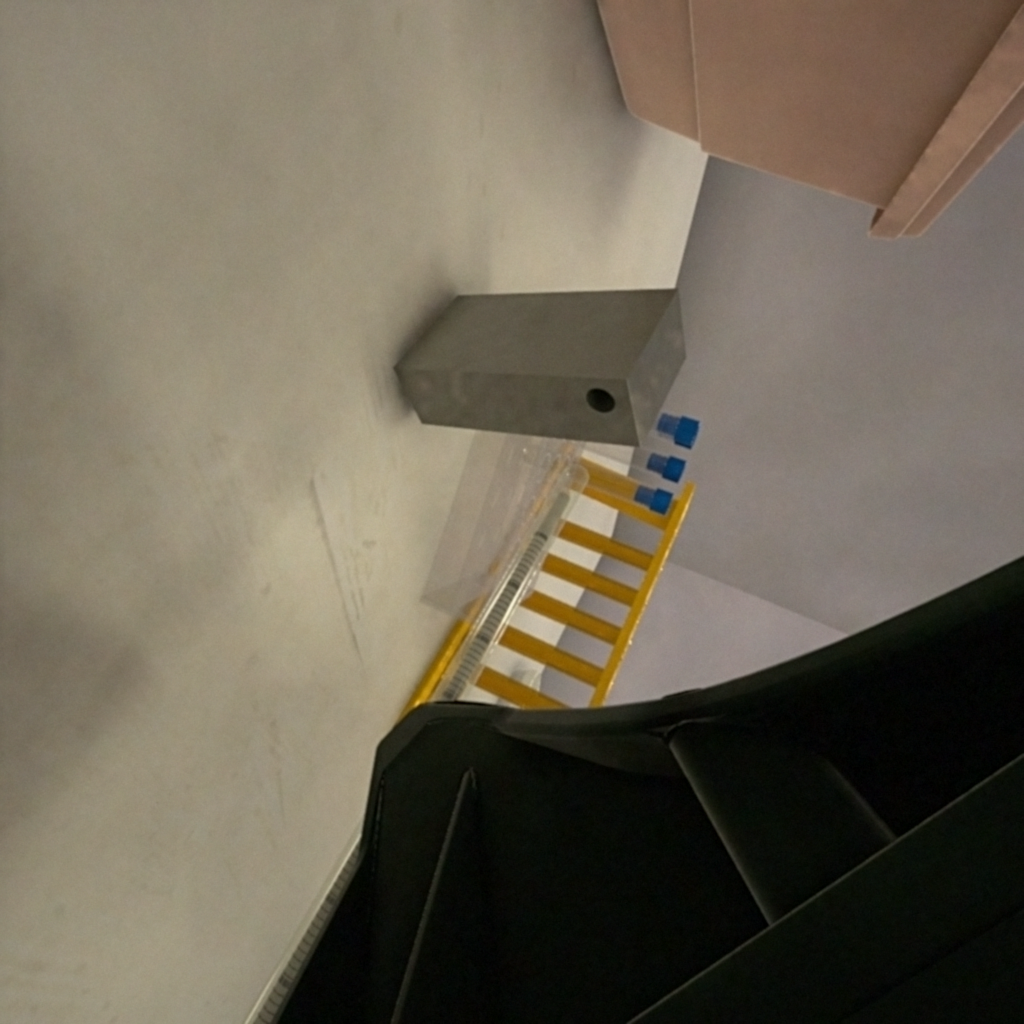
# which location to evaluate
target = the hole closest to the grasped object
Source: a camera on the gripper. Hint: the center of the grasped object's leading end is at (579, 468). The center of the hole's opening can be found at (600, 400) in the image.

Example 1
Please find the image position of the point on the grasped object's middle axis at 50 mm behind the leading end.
(470, 661)
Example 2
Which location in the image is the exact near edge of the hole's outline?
(606, 390)
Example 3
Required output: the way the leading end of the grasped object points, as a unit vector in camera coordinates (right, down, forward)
[0.48, -0.79, 0.38]
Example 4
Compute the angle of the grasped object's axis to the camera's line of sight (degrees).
61.2°
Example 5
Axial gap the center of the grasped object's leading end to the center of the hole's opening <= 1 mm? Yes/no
no
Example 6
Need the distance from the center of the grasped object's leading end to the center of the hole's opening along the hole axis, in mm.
27.9 mm
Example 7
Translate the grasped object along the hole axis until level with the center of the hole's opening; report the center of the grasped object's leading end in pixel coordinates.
(622, 392)
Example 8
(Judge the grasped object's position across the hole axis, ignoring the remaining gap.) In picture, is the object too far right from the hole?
Yes
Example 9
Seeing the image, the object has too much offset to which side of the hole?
The right
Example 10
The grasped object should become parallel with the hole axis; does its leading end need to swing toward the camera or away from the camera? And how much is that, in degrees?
away, 8.9°
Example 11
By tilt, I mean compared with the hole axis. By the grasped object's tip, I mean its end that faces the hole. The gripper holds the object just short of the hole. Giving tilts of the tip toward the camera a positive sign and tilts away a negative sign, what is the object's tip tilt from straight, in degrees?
+8.9°
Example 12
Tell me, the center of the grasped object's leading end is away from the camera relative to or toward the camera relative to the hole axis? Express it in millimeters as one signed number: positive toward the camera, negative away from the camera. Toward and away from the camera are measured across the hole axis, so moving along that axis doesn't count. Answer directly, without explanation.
6.6
